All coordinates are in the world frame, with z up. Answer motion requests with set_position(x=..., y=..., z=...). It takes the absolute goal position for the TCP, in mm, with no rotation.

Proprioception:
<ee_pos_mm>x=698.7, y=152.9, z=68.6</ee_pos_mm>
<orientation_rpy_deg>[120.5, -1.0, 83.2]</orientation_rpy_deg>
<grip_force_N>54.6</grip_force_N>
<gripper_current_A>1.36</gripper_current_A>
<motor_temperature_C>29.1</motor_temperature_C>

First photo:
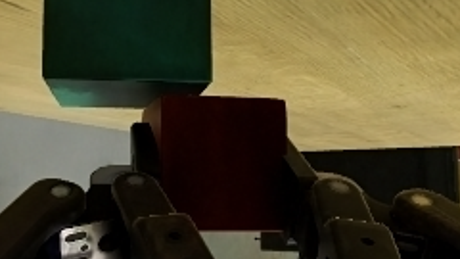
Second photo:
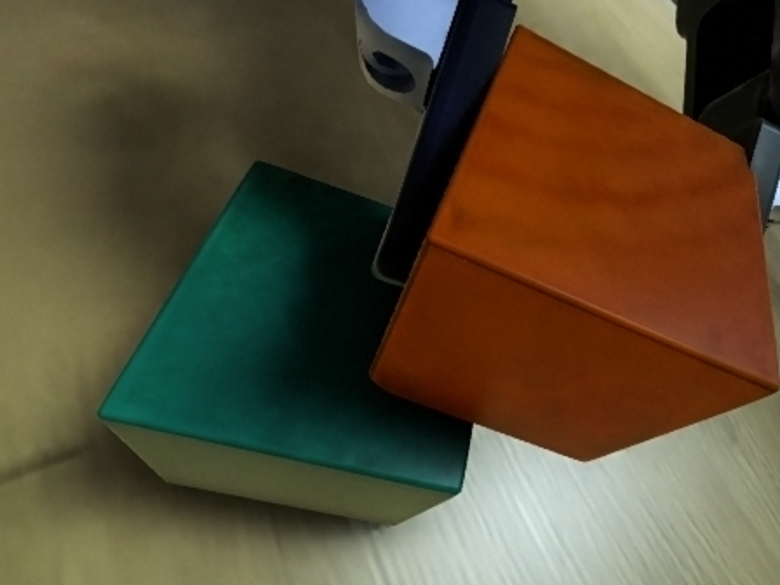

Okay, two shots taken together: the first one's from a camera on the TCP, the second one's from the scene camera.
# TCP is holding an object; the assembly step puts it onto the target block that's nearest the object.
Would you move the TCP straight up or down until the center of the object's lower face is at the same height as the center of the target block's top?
set_position(x=698.7, y=152.9, z=65.7)
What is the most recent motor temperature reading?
29.1 C
